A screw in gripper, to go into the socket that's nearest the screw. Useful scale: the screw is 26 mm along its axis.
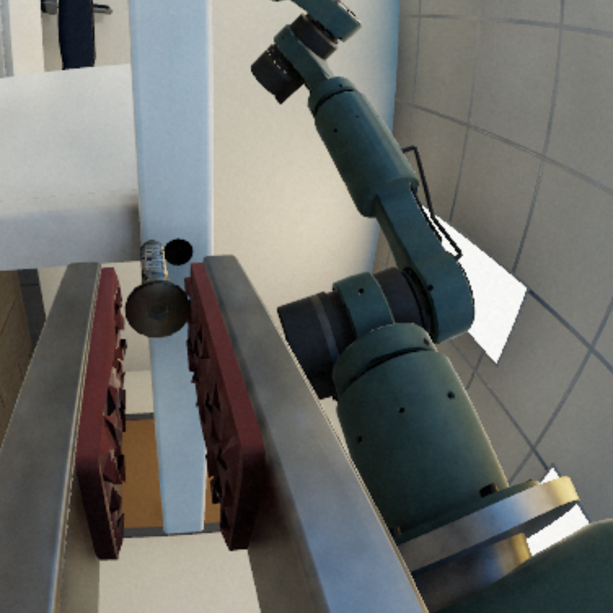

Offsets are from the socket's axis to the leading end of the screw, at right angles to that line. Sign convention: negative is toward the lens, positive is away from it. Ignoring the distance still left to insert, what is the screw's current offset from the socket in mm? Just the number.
-2
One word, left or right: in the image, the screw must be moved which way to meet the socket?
right
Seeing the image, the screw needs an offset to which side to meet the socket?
The right
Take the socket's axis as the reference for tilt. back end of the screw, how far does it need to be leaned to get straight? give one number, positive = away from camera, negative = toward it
+4.8°
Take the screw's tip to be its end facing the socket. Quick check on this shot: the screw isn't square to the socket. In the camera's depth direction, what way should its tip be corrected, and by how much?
Toward the camera, 4.8°
